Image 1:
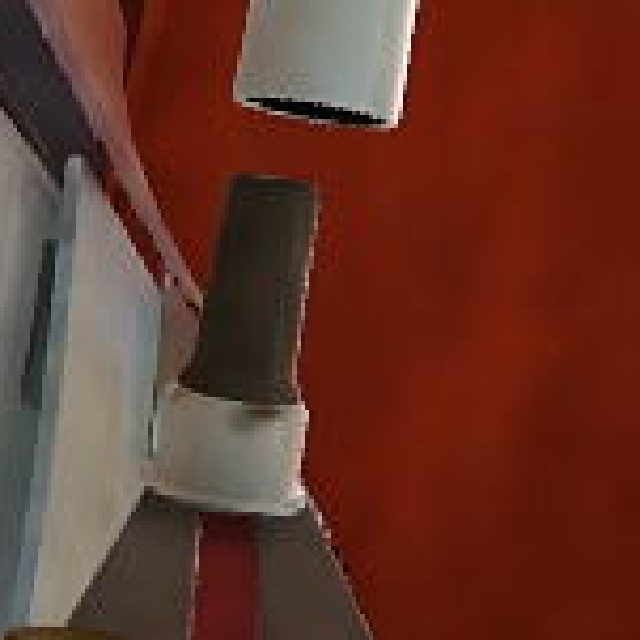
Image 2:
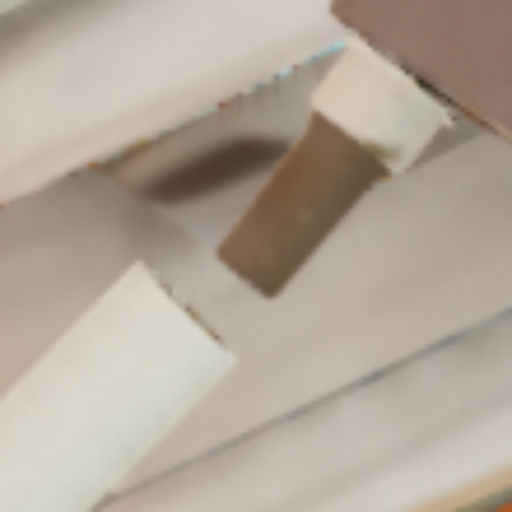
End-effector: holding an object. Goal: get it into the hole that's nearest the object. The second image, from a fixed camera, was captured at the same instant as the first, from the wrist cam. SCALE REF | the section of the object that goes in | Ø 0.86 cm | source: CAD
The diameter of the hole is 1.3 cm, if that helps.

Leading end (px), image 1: (275, 178)
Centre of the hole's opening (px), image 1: (314, 112)
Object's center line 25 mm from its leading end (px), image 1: (226, 462)
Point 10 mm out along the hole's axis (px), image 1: (296, 223)
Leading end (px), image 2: (242, 278)
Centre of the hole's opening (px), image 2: (188, 310)
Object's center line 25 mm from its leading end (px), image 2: (389, 94)
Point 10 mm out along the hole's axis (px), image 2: (254, 243)
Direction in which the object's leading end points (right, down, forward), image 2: [-0.62, 0.78, -0.07]
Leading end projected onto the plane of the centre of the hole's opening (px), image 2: (200, 321)
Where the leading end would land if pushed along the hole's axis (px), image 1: (287, 107)

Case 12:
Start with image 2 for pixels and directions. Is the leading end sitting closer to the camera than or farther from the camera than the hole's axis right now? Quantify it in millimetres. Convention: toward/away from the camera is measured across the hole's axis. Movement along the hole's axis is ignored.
Farther, 1.8 mm

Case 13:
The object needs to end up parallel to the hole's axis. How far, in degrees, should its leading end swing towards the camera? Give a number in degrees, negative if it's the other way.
-6

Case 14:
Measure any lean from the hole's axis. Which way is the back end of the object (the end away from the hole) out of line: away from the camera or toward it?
Away from the camera

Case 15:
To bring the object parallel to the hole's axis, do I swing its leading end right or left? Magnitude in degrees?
Left, 6 deg
